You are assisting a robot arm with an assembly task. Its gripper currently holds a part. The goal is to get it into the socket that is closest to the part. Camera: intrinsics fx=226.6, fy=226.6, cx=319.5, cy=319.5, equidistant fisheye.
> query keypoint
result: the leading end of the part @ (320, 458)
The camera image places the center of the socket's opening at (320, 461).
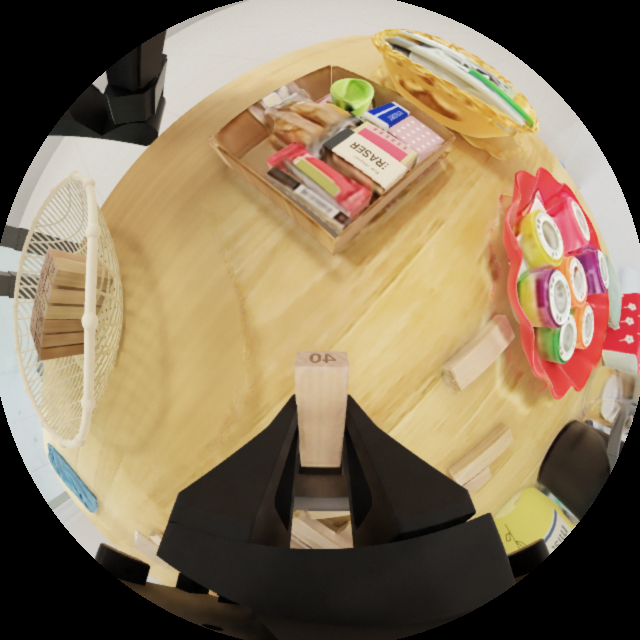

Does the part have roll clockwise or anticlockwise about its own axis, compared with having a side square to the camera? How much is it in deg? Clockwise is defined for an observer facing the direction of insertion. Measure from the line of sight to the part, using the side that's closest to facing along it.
0°
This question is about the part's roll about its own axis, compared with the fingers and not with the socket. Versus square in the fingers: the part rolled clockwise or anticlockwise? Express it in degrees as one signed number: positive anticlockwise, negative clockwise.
-1
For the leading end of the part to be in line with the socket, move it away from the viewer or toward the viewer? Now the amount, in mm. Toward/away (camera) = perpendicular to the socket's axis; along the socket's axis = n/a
0 mm
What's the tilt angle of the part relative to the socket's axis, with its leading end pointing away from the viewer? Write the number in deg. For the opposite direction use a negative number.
-7
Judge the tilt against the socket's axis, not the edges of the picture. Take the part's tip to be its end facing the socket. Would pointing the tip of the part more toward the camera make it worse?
Yes
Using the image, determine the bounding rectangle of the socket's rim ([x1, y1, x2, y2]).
[296, 448, 343, 475]
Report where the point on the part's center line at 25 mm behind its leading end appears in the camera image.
(321, 429)
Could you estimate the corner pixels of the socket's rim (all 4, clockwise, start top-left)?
(299, 448), (342, 449), (343, 475), (296, 474)
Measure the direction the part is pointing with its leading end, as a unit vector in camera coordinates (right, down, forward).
[-0.01, 0.95, 0.31]
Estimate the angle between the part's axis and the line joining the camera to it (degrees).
37°
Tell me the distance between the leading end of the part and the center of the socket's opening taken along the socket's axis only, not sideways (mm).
4 mm
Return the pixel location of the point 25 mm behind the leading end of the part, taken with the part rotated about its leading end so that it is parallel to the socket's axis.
(320, 433)
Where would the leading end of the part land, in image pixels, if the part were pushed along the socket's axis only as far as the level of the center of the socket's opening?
(320, 461)
